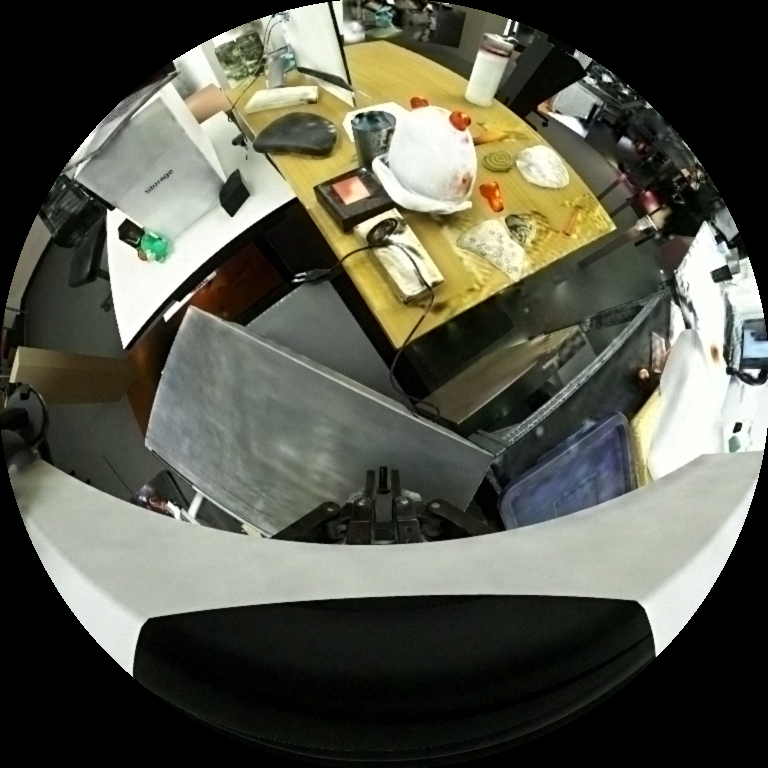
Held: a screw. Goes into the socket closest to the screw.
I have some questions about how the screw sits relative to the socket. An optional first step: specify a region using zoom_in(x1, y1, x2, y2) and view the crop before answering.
zoom_in(330, 440, 450, 560)
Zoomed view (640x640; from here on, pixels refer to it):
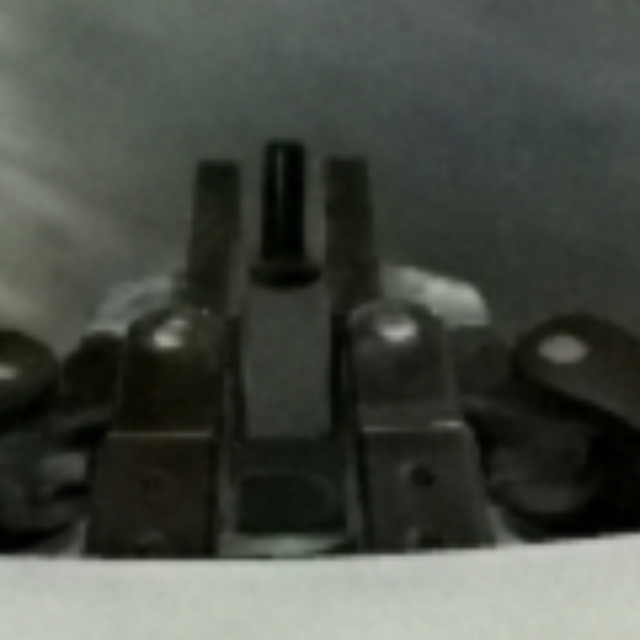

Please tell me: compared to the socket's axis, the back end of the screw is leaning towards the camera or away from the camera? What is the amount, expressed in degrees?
5.7° away

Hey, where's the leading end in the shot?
[281, 286]

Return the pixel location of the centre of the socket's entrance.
[278, 498]

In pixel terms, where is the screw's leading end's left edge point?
[241, 285]

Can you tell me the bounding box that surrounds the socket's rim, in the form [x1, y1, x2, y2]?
[224, 472, 332, 525]

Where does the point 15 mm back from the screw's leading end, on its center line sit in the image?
[283, 187]

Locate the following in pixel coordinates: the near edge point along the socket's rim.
[277, 526]

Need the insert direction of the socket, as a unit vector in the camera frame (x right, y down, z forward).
[-0.02, 1.00, -0.02]

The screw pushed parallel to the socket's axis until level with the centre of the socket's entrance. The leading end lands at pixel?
[278, 488]
